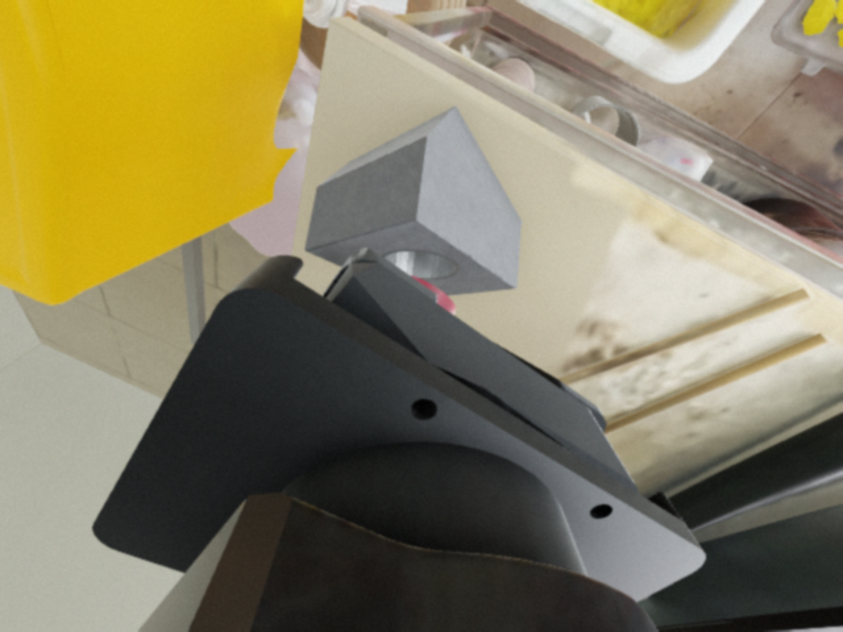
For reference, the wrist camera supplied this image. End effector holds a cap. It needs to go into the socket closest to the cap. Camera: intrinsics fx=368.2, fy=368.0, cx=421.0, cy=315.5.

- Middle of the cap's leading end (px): (421, 294)
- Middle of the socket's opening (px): (419, 266)
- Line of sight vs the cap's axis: 71 degrees
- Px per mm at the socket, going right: 2.0
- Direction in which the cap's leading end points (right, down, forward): [0.46, -0.84, 0.28]
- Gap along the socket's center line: 17.6 mm
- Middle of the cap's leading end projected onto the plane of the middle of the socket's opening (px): (426, 257)

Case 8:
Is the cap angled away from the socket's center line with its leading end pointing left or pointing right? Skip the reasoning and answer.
Right

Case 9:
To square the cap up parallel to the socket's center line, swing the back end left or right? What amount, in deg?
21 degrees right

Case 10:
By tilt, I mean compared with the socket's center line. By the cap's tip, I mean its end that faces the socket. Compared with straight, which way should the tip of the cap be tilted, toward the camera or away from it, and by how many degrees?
Toward the camera, 4°

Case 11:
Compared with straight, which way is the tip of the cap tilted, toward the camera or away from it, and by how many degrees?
Away from the camera, 4°

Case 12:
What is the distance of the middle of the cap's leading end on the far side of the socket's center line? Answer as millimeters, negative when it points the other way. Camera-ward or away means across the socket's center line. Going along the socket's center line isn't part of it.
-11.6

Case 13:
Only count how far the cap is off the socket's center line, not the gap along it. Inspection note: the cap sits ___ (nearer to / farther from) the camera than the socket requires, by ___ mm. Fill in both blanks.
Nearer to, 11.6 mm
